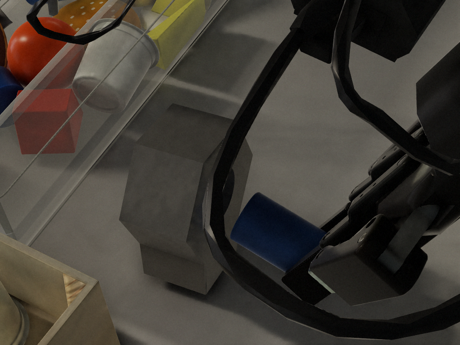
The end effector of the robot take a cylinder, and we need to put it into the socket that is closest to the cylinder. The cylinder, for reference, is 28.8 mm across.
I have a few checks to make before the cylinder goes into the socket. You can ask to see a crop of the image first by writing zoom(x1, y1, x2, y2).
zoom(170, 140, 350, 320)
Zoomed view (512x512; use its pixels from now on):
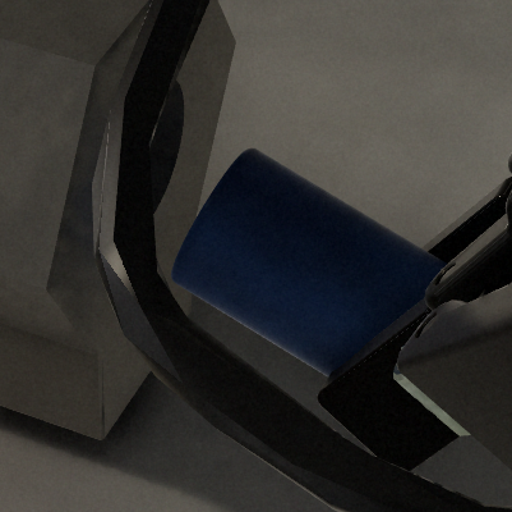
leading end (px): (209, 212)
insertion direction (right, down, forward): [-0.90, -0.26, 0.33]
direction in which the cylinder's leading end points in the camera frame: [-0.85, -0.51, 0.16]
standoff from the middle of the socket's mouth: 13.4 mm
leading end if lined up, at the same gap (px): (215, 177)
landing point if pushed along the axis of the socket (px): (144, 191)
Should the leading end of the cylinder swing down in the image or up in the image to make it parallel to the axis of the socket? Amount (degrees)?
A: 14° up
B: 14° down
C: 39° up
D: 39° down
B
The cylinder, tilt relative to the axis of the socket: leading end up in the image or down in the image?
up
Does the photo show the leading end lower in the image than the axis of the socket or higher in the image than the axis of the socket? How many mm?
6.3 mm lower
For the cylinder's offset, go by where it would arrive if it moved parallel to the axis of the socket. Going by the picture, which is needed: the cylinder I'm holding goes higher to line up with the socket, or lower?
higher
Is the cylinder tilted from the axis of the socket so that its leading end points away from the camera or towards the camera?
towards
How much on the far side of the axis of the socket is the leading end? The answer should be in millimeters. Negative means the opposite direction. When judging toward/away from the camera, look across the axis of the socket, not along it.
2.8
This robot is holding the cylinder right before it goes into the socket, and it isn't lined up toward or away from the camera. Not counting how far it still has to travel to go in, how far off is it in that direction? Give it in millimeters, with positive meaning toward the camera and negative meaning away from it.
-2.8 mm
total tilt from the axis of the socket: 18°
